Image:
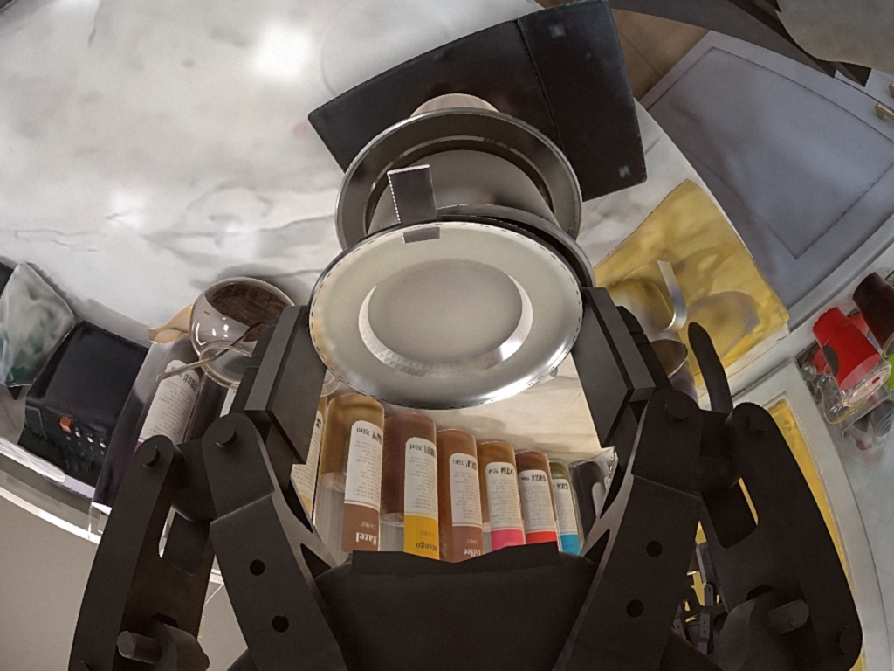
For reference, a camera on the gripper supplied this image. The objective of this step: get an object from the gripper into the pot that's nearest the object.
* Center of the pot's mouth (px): (470, 322)
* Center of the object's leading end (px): (445, 312)
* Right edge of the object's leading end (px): (524, 306)
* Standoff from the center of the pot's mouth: 1 mm
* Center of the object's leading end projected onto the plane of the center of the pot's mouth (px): (444, 309)
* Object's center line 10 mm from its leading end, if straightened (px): (446, 340)
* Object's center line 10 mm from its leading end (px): (446, 340)
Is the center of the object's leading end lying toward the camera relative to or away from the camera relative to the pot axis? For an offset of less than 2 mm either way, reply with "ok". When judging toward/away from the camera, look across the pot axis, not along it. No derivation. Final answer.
Toward
